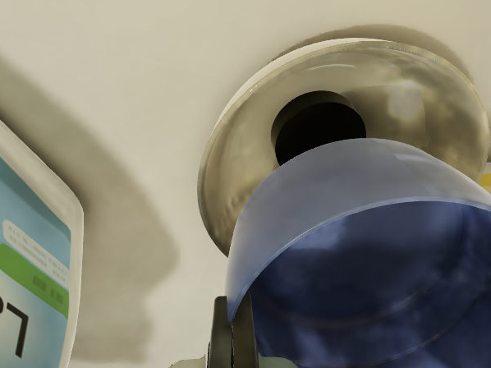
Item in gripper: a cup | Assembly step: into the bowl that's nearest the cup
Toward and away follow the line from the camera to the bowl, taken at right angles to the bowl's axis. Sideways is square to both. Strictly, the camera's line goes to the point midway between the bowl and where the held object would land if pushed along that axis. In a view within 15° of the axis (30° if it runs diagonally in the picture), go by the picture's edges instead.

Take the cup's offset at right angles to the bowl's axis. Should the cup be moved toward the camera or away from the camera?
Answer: away from the camera
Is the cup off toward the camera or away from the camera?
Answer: toward the camera
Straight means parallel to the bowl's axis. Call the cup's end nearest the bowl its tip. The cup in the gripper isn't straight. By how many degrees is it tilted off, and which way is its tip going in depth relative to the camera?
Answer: 6°, tip away from the camera
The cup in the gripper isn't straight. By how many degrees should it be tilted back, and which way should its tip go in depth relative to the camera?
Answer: 6°, tip toward the camera
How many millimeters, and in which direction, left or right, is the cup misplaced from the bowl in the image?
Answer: 10 mm, left
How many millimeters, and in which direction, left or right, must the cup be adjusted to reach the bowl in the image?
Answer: 10 mm, right
